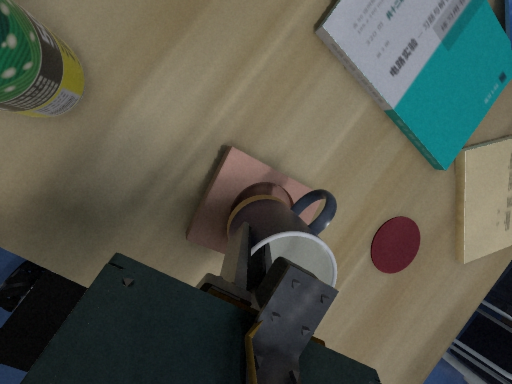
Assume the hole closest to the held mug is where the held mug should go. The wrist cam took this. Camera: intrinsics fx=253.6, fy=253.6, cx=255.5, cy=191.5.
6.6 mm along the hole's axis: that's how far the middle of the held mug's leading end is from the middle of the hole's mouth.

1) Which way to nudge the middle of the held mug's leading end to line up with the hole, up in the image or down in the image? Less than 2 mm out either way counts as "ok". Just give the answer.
up

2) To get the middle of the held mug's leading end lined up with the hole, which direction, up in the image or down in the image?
up

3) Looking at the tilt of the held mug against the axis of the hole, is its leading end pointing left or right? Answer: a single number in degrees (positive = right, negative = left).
6

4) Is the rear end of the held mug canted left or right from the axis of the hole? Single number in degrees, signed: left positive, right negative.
6

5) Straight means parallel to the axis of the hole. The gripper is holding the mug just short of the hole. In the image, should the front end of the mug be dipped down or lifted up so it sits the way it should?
down
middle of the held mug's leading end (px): (261, 227)
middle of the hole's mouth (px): (263, 216)
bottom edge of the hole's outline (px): (263, 248)
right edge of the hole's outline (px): (295, 213)
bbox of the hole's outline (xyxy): [229, 182, 294, 248]
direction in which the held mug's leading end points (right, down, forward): [-0.17, -0.25, 0.95]
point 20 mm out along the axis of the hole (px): (269, 221)
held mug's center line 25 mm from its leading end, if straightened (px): (268, 235)
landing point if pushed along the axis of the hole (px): (259, 225)
